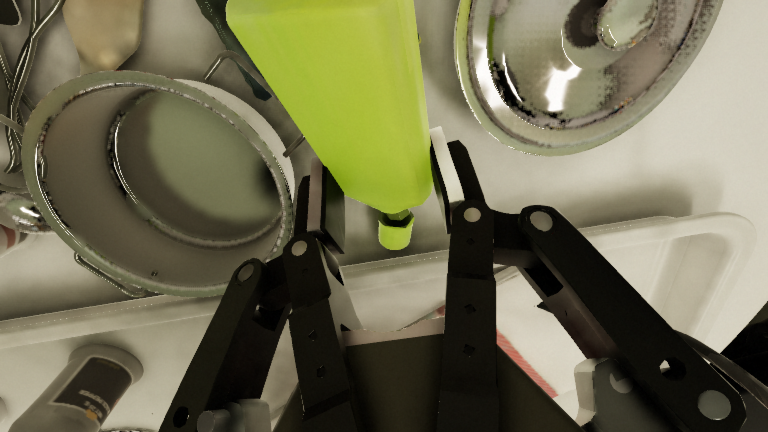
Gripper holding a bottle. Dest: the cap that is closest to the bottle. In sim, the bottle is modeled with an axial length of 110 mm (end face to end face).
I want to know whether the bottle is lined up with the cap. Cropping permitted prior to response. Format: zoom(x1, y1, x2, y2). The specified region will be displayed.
zoom(330, 110, 470, 250)
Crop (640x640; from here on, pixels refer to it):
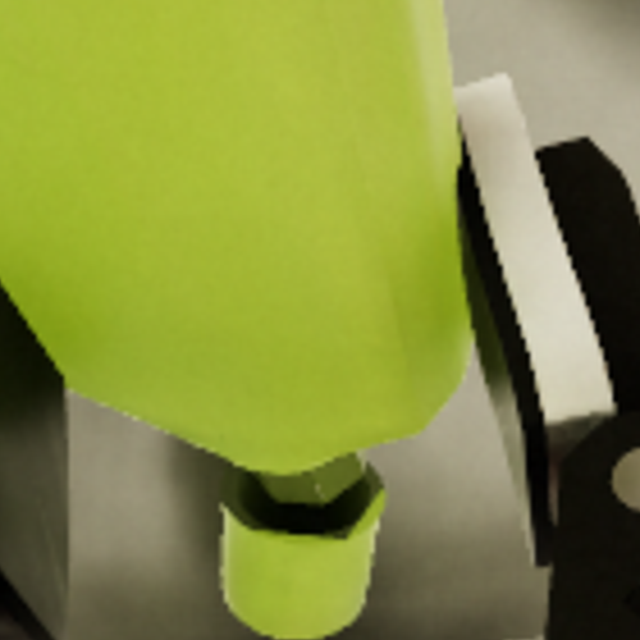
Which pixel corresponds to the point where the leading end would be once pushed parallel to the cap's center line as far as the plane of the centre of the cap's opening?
[305, 488]
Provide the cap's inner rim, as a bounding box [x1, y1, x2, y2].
[235, 447, 370, 535]
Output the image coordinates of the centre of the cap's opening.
[303, 490]
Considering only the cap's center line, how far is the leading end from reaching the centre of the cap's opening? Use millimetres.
6 mm
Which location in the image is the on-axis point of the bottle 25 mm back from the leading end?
[267, 340]
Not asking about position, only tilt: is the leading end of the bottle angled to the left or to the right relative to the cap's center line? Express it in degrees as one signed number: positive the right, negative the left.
12.2
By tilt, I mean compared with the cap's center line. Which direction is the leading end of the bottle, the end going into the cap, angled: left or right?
right
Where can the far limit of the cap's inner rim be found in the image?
[307, 447]
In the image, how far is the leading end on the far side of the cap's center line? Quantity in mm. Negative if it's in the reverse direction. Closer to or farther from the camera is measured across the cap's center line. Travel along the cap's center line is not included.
0
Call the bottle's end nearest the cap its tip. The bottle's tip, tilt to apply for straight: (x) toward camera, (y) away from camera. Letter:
x
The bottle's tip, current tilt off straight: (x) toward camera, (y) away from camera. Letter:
y
